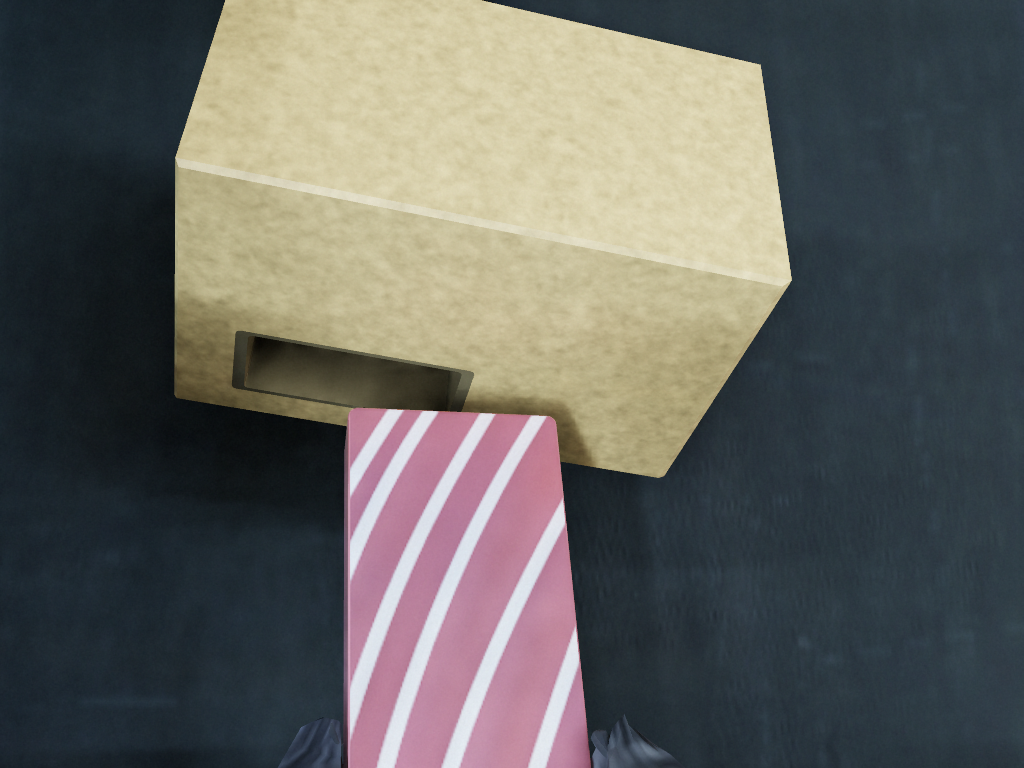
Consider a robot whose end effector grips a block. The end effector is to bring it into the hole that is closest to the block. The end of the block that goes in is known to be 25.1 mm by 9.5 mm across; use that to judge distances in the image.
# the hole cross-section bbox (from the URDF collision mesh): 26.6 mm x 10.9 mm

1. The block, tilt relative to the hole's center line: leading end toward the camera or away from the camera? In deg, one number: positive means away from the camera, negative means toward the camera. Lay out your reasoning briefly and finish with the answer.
If it were straight, the block would be seen about 55° from end-on
It's seen about 59° from end-on
Its rear end leans 59 - 55 = 4° away from the camera, so its leading end points toward the camera
Answer: -4
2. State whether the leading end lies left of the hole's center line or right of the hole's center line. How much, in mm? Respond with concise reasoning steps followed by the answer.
Leading end at (448, 428), hole at (351, 380)
Gap along the axis ≈ 6.8 mm
Pushed straight in, it lands at (452, 383)
Its miss has a component of 100.9 px right
Scale that way ≈ 7.92 px/mm
Offset = 100.9 / 7.92 = 12.7 mm
Answer: right, 12.7 mm
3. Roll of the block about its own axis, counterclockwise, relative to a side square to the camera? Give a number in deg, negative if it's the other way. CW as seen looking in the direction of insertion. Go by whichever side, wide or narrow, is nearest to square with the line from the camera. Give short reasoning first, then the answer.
Across its leading end, its midline runs from (346, 425) to (548, 430)
Square to the camera, that would run from (346, 433) to (550, 423)
So it's rolled about 9° clockwise
Answer: -9
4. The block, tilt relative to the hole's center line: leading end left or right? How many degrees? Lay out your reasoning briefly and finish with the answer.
Leading end at (448, 428)
30 mm back along its center line: (460, 664)
If it were straight, that would be at (428, 657)
The difference has a component of 33.2 px right
At about 9.23 px/mm, that's 33.2 / 9.23 = 3.6 mm
Its rear end leans asin(3.6 / 30) = 7° that way, so its leading end points left
Answer: left, 7°
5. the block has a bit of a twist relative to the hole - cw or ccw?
ccw
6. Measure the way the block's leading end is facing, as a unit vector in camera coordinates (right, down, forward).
[-0.07, -0.84, 0.54]
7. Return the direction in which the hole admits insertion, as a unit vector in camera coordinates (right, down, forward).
[0.04, -0.80, 0.60]
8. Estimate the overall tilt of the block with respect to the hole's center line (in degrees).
8°
